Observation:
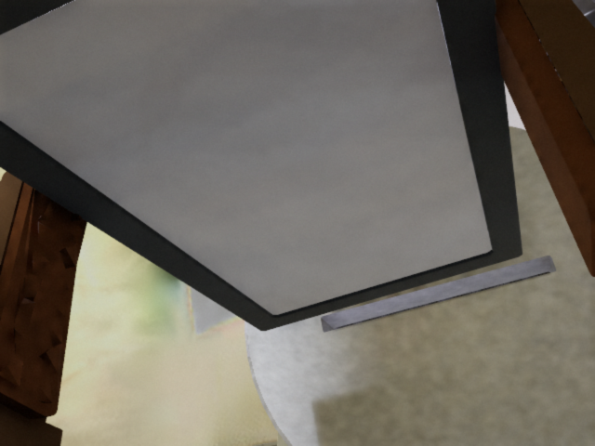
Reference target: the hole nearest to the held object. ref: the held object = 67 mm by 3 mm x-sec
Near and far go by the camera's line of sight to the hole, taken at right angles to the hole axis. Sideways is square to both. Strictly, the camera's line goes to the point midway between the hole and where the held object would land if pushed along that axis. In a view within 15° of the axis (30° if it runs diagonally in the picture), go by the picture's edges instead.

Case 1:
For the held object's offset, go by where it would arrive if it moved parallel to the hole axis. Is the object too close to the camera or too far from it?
Too close

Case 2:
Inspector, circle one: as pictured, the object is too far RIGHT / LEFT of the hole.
Left

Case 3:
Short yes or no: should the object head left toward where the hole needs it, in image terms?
No

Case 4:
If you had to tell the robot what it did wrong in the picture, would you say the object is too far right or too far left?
I'd say it's too far left.
